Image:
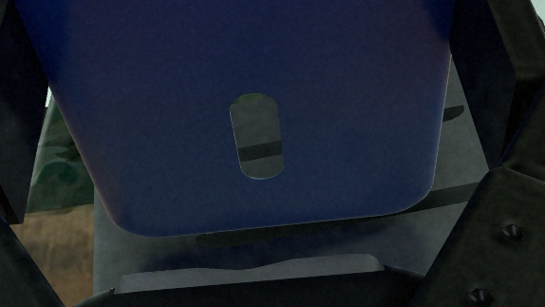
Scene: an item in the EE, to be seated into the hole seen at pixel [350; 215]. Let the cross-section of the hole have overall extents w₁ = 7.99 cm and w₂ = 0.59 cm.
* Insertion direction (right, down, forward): [0.14, 0.68, 0.72]

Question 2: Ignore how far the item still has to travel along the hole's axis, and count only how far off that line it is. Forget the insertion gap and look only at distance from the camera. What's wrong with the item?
Too close to the camera.

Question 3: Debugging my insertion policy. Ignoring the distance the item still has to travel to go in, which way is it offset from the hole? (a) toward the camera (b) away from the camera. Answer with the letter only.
a
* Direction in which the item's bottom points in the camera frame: [0.12, 0.57, 0.81]
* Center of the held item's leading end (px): (271, 222)
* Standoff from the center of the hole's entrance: 3.7 mm
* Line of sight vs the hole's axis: 42°

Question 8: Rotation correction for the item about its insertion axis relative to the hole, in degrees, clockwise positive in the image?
-6

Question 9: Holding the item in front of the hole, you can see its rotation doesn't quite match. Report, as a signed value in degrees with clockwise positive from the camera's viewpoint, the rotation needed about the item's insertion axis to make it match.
-6 degrees

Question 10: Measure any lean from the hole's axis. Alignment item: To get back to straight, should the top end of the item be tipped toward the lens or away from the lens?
The top end should be tipped 8° away from the lens.

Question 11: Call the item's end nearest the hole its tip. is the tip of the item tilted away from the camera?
yes
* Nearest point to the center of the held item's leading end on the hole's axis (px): (350, 205)
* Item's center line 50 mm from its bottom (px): (250, 82)
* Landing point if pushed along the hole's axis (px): (273, 232)

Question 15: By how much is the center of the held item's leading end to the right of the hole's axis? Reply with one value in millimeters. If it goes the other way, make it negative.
-19.8

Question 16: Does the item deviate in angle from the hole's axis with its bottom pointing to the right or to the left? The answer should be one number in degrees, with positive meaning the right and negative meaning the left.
-1

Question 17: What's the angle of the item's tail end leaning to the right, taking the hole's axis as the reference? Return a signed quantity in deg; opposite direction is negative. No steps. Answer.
1
